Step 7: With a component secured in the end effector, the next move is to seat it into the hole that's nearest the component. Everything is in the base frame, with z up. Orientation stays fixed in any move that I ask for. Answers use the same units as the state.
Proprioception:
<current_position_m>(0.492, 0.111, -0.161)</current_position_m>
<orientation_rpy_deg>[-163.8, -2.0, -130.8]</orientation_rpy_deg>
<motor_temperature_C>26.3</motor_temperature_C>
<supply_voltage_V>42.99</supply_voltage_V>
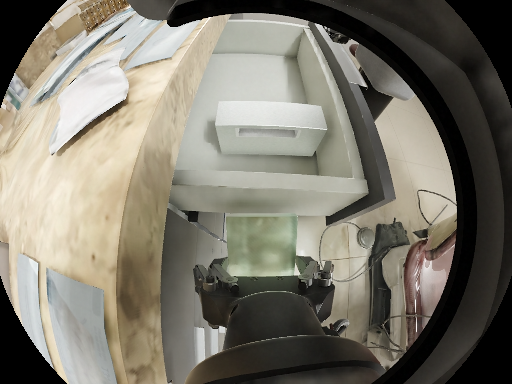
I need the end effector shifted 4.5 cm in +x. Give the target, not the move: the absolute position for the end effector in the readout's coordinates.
(0.537, 0.111, -0.161)
